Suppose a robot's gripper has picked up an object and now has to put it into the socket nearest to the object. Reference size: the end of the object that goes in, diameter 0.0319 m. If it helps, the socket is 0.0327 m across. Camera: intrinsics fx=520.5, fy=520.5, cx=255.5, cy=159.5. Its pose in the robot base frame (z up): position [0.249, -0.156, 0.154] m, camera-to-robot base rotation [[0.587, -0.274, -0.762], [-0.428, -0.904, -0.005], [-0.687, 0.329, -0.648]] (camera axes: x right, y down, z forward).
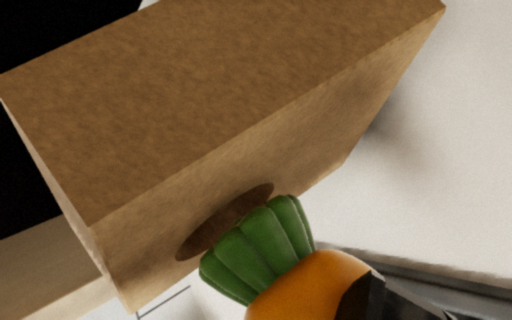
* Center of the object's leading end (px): [236, 221]
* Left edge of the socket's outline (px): [176, 261]
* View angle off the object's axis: 78.9 degrees
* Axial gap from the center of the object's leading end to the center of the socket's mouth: 2.7 mm
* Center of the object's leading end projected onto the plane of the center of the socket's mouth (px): [229, 213]
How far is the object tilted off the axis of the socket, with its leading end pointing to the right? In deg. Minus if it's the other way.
-0.7
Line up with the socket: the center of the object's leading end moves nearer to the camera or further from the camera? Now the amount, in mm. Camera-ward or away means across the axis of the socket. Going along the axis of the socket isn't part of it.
6.2 mm further
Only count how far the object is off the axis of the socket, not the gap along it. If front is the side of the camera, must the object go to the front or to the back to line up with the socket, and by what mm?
To the back, 6.2 mm.
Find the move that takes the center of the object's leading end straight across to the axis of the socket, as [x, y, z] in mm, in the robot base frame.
[-5.9, -2.3, -1.8]
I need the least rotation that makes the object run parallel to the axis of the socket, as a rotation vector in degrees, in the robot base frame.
[-1, 0, 0]
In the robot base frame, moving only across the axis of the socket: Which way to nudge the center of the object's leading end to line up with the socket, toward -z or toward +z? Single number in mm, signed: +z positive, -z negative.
-1.8
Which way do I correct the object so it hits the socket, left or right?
left
